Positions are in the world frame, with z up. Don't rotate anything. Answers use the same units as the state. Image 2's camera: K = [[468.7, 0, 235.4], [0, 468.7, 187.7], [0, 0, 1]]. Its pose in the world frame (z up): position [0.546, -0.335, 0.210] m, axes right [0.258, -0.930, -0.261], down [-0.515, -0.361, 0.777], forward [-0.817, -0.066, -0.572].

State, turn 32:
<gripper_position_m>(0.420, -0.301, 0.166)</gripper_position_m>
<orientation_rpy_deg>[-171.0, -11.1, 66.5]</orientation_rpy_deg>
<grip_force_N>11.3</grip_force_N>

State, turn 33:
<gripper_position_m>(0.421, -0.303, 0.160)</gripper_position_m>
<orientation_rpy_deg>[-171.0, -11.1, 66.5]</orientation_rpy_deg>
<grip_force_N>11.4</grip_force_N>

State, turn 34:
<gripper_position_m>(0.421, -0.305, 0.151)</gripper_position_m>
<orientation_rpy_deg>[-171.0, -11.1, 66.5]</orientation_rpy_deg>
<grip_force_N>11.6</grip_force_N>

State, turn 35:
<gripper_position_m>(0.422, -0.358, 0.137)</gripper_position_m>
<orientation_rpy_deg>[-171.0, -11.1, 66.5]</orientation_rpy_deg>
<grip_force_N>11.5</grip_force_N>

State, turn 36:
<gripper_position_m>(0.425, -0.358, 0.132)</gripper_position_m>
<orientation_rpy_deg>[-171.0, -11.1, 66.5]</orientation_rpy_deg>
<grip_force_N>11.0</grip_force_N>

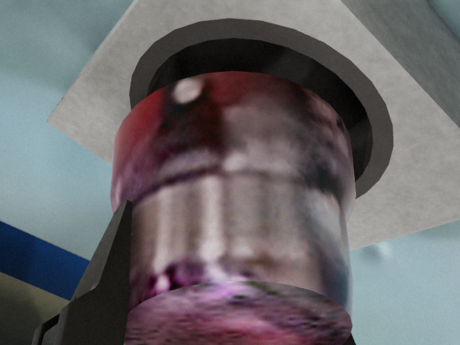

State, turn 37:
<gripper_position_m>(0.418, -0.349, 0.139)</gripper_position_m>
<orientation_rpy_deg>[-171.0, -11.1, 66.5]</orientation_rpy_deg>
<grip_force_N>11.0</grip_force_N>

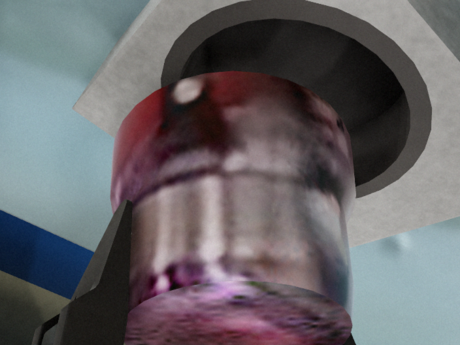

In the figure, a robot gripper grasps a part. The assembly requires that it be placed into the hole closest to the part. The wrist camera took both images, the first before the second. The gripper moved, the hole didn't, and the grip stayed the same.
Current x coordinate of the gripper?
0.418 m
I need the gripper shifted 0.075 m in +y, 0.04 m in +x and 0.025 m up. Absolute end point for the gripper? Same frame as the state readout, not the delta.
(0.458, -0.274, 0.164)
